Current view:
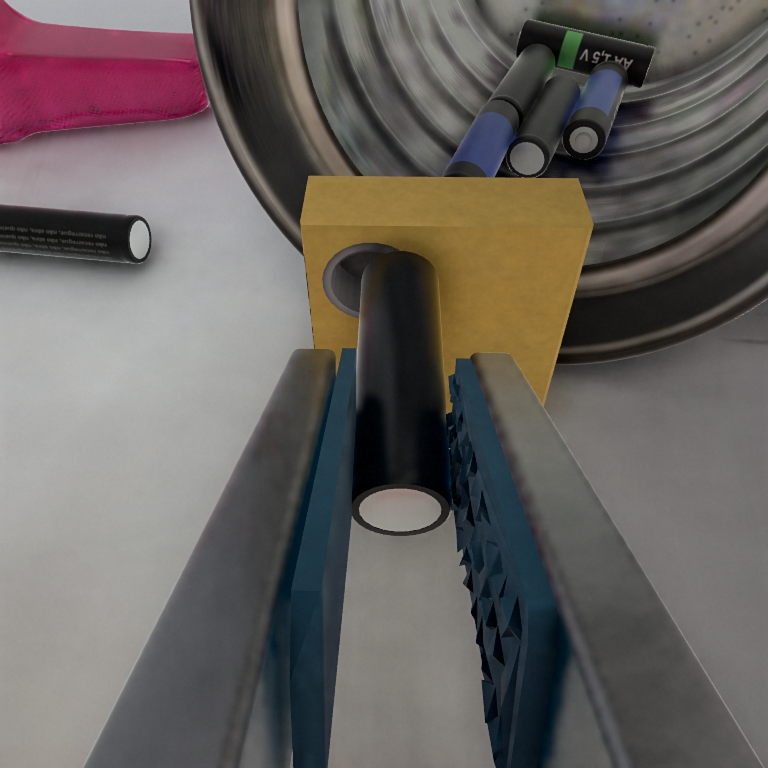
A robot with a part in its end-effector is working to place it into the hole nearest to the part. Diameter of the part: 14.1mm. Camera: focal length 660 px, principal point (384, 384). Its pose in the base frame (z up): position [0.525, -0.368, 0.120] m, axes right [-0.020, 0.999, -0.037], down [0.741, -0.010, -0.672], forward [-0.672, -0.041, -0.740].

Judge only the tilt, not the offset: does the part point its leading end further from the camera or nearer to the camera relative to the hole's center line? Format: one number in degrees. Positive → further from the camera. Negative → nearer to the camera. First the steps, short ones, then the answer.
Leading end at (399, 275)
50 mm back along its center line: (400, 508)
If it were straight, that would be at (398, 508)
The difference has a component of 0.5 px further from the camera
At about 3.93 px/mm, that's 0.5 / 3.93 = 0.1 mm
Its tail end leans asin(0.1 / 50) = 0° that way
Final answer: 0
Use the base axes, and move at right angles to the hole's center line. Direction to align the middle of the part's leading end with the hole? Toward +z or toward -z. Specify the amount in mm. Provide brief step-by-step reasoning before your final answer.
Move to the right ≈ -5.3 mm, along [0.00, 1.00, -0.06]
Move further from the camera ≈ 2.9 mm, along [0.00, -0.06, -1.00]
z: -5.3 × -0.06 + 2.9 × -1.0 = -2.6 mm
Final answer: 2.6 mm -z
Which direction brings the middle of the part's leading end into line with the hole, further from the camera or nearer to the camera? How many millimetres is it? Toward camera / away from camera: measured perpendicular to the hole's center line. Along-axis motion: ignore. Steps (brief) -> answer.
Leading end at (399, 275), hole at (371, 283)
Gap along the axis ≈ 1.0 mm
Pushed straight in, it lands at (400, 272)
Its miss has a component of 12.0 px nearer to the camera
Scale that way ≈ 4.19 px/mm
Offset = 12.0 / 4.19 = 2.9 mm
Final answer: 2.9 mm further
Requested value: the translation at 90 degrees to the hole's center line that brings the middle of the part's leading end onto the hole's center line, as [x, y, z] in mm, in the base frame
[0.0, -5.4, -2.6]
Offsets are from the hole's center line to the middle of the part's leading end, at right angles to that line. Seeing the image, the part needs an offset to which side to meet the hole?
The left
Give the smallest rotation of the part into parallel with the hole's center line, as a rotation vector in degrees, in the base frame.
[0, 0, 0]
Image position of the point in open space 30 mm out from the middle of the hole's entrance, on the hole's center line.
(365, 403)
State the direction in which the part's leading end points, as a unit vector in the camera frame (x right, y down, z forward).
[0.02, -0.74, 0.67]
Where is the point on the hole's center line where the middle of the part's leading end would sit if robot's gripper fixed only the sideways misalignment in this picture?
(371, 286)
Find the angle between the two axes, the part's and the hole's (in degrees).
0
